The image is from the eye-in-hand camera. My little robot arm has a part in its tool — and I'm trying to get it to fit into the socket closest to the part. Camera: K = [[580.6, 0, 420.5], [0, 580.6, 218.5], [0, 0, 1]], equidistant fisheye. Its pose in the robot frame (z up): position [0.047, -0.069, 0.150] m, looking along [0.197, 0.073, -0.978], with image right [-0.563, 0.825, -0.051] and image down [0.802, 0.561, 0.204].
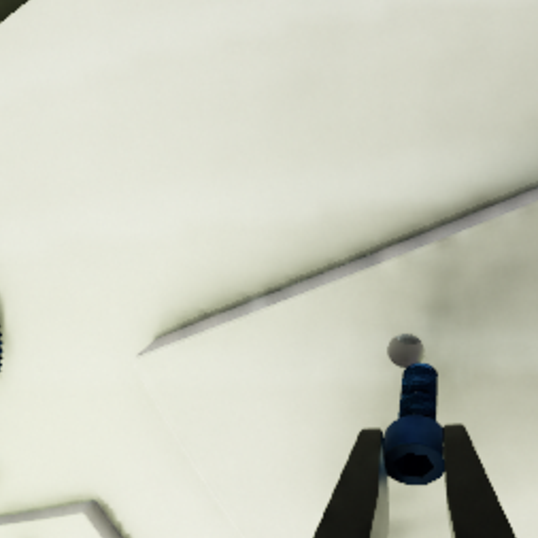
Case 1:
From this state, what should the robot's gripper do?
Swing the part's rear end 2° left and 11° to the near side, pivoting on its leading end. Shift the part 4.1 mm left and 1.0 mm to the near side. Then guide it straight in.
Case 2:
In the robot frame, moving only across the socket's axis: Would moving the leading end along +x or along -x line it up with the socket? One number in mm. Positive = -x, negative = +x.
-1.0
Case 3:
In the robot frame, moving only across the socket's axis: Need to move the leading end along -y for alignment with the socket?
Yes
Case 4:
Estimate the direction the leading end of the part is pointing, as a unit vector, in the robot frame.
[-0.16, -0.12, -0.98]
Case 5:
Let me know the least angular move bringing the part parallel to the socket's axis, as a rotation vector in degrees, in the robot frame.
[7, -9, 0]
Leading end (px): (420, 375)
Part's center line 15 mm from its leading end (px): (417, 419)
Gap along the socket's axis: 9.7 mm
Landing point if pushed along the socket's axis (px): (422, 357)
